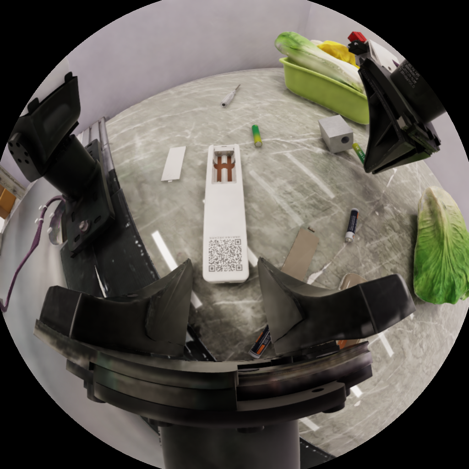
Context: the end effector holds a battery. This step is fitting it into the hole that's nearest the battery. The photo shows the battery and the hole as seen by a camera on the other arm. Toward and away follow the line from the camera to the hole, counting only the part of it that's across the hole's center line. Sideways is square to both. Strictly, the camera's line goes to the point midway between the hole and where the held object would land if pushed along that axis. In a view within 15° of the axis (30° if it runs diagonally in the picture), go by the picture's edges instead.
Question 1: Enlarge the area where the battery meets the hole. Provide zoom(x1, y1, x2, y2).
zoom(300, 90, 400, 190)
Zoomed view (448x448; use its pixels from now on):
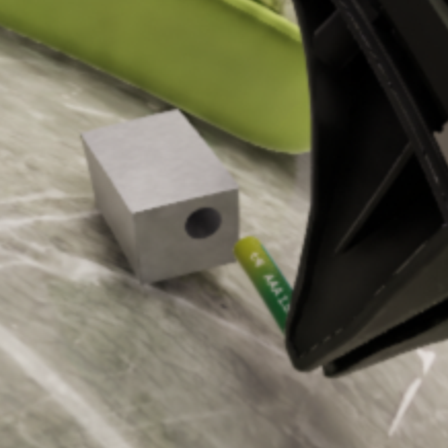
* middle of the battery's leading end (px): (246, 247)
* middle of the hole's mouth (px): (203, 223)
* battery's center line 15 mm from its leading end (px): (268, 281)
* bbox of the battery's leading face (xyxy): [232, 234, 260, 259]
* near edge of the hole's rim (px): (194, 211)
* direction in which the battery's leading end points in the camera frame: [-0.05, -0.92, 0.38]
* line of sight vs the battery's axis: 51 deg
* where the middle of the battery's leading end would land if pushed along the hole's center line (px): (220, 209)
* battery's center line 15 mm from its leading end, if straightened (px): (267, 282)
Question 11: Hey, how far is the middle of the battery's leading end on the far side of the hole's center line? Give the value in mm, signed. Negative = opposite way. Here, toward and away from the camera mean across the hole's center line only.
-1.4
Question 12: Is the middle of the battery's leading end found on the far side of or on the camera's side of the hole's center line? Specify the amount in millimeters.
1.4 mm to the camera's side
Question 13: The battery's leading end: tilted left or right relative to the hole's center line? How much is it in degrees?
2 deg left
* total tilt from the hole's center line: 2 deg
